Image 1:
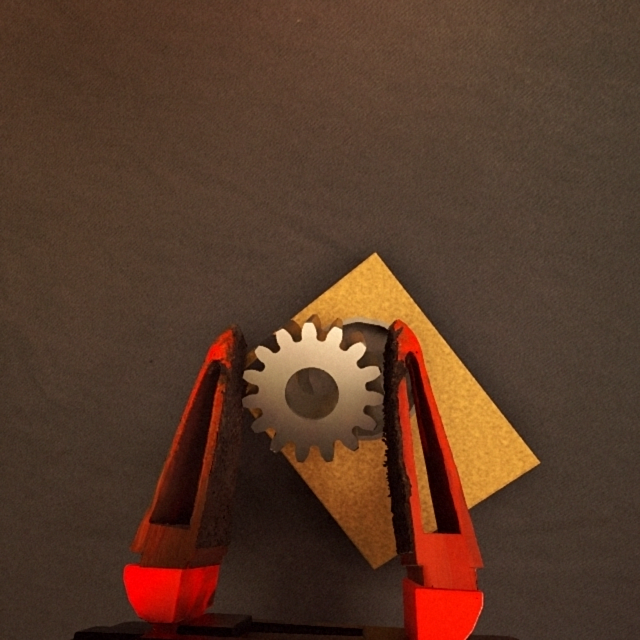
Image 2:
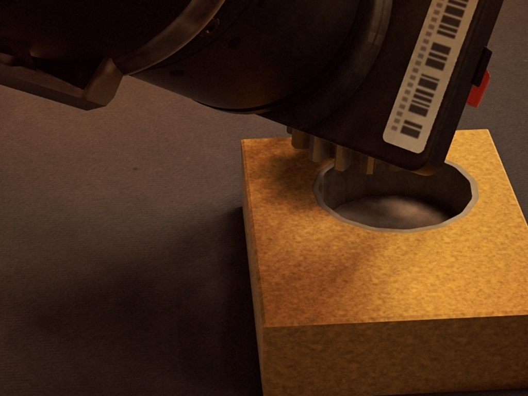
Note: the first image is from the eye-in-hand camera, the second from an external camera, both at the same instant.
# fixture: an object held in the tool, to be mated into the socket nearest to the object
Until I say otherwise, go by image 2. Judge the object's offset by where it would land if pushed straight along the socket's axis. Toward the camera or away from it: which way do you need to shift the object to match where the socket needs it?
Toward
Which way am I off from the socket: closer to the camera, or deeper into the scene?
Deeper into the scene.
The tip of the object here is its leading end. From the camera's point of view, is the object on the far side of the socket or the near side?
The far side
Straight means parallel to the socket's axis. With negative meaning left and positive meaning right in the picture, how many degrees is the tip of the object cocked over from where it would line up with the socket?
-3.4°
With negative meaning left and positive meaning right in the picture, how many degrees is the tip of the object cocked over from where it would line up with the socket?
-3.4°
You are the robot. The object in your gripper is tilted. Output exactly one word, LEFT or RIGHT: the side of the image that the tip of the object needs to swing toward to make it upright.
RIGHT
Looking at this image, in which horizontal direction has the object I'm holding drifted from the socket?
To the left.
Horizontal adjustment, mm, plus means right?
10.5 mm
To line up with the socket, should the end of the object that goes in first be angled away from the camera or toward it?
toward
